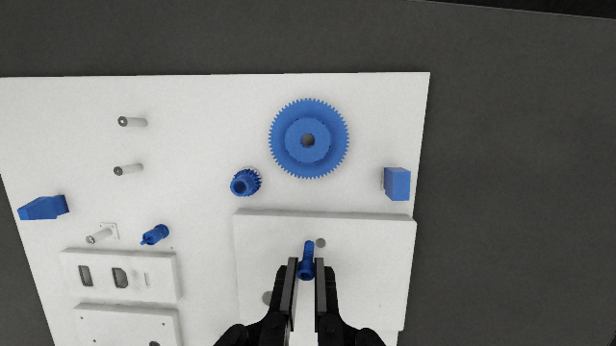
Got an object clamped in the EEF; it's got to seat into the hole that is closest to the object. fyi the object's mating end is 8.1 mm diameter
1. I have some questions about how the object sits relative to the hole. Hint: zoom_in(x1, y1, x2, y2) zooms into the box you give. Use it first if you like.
zoom_in(280, 200, 380, 300)
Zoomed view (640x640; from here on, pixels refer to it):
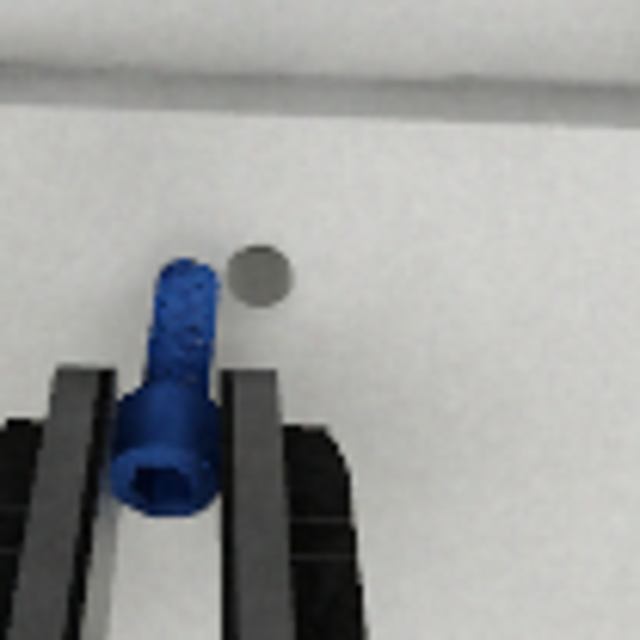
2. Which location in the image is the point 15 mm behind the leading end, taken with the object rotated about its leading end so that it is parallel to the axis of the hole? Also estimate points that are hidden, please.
(180, 349)
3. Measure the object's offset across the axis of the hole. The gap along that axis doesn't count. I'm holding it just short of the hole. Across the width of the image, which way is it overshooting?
To the left.
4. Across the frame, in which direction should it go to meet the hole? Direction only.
right
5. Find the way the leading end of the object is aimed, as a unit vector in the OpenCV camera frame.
[0.10, -0.47, 0.87]
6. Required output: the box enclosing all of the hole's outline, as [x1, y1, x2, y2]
[225, 245, 293, 307]
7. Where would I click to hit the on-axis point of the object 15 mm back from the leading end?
(176, 378)
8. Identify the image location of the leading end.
(188, 278)
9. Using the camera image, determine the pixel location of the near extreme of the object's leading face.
(189, 255)
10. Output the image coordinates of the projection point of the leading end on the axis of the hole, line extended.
(258, 285)
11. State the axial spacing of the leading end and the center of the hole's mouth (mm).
2.1
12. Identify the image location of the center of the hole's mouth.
(259, 276)
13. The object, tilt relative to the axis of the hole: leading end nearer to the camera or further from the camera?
nearer
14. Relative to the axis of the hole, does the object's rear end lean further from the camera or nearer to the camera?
further
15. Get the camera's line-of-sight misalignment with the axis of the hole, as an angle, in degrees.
31
